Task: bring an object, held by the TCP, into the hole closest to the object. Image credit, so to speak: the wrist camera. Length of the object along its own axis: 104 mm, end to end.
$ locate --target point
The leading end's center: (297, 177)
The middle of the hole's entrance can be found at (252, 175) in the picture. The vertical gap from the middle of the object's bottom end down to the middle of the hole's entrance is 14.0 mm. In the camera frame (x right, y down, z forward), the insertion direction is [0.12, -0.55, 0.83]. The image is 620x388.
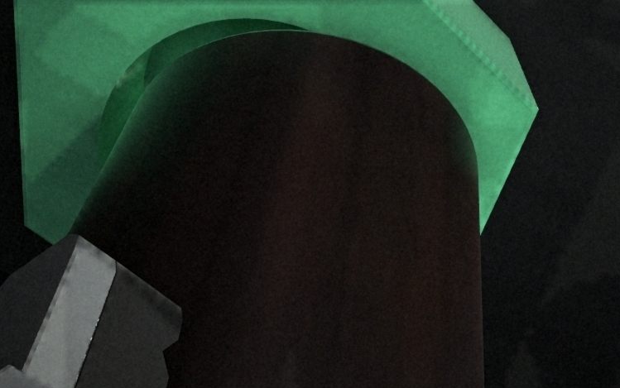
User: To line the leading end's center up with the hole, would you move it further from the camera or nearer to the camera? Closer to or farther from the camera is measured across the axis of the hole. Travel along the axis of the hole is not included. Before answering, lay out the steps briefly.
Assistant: Leading end at (297, 177), hole at (252, 175)
Gap along the axis ≈ 14.0 mm
Pushed straight in, it lands at (304, 149)
Its miss has a component of 39.7 px nearer to the camera
Scale that way ≈ 3.26 px/mm
Offset = 39.7 / 3.26 = 12.2 mm
Final answer: further

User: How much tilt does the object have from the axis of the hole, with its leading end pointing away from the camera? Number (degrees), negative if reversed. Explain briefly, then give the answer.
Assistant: If it were straight, the object would be seen about 33° from end-on
It's seen about 46° from end-on
Its back end leans 46 - 33 = 13° further from the camera, so its leading end points nearer to the camera
Final answer: -13

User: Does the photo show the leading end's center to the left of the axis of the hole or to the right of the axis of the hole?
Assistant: right

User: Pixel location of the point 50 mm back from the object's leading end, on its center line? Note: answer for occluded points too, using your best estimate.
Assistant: (253, 366)

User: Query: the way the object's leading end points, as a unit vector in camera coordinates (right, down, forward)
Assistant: [0.16, -0.73, 0.67]

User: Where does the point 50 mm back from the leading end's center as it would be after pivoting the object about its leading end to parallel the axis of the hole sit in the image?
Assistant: (262, 327)
